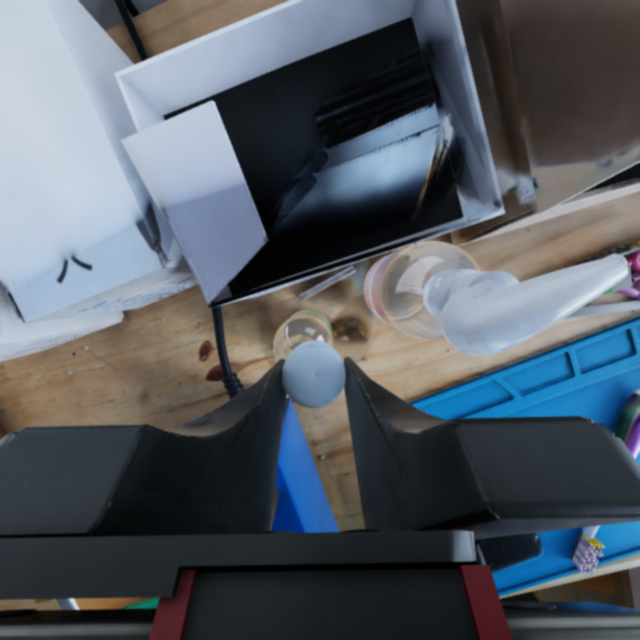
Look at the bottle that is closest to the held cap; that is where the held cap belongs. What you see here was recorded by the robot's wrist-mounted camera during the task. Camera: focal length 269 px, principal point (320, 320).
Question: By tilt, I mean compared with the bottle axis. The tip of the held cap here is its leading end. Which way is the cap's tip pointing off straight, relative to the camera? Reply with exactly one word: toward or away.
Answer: away

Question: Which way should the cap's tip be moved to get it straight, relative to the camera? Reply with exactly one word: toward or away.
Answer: toward

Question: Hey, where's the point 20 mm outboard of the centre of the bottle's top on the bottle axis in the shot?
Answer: (292, 374)

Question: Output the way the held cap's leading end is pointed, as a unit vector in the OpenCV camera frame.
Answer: [0.00, -0.02, 1.00]

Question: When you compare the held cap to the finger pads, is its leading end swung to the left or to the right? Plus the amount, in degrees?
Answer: 1° left

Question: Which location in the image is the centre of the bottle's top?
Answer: (296, 362)

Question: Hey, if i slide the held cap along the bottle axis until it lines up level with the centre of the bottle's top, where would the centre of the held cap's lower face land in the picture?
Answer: (315, 364)

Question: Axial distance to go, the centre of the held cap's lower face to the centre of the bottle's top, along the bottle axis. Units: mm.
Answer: 6.3 mm

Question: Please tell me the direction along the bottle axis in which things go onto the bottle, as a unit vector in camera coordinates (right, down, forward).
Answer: [0.02, -0.14, 0.99]

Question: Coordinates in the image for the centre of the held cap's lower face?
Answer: (314, 367)

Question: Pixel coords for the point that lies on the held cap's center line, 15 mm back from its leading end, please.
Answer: (314, 373)
